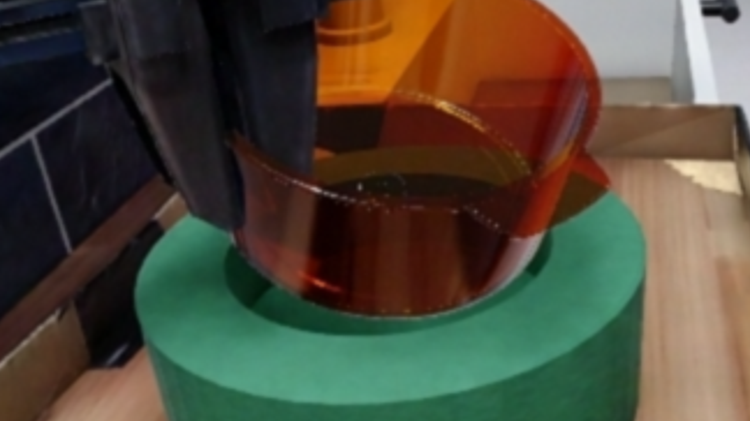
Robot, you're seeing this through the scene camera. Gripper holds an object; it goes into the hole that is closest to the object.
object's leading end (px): x=382, y=194
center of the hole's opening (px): x=386, y=242
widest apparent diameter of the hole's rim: 331 px
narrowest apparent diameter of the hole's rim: 159 px
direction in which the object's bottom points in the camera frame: [-0.09, 0.65, 0.76]
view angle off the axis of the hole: 62°
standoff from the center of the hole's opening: 14.6 mm
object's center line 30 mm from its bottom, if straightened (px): x=368, y=73
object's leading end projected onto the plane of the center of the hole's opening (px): x=388, y=247
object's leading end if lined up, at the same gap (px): x=380, y=189
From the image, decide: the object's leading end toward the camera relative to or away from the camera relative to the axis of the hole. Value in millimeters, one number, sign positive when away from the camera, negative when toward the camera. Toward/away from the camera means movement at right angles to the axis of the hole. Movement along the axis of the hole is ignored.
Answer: -2.8
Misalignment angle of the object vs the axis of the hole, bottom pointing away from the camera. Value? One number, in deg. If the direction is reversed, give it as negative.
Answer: +20
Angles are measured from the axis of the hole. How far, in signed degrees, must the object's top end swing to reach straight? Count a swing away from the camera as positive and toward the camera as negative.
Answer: +20°
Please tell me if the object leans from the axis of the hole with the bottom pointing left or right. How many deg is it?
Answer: left, 10°
